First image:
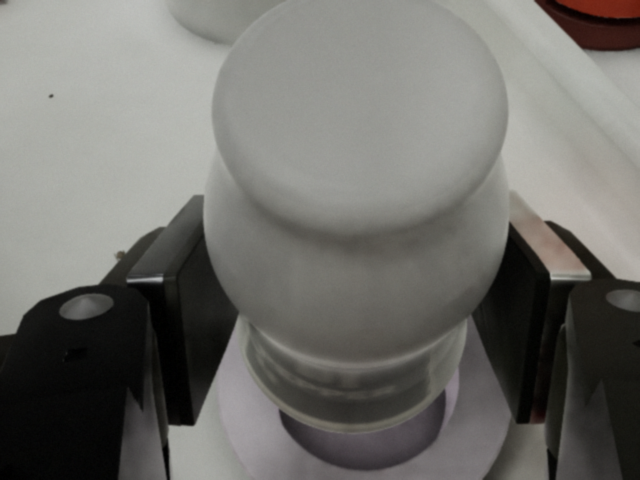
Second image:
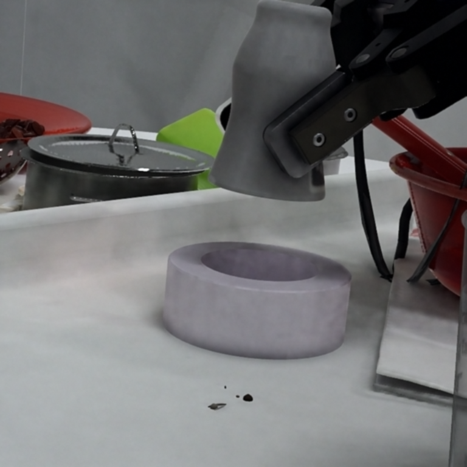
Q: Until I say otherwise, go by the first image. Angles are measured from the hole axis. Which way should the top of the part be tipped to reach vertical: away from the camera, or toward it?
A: away
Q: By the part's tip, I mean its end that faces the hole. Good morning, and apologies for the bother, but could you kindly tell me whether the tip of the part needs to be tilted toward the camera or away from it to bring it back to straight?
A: Toward
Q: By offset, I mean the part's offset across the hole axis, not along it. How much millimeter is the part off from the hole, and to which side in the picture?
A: 3.0 mm to the left
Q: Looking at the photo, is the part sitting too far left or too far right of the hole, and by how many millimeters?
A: Too far left, 3.0 mm
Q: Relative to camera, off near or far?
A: Far
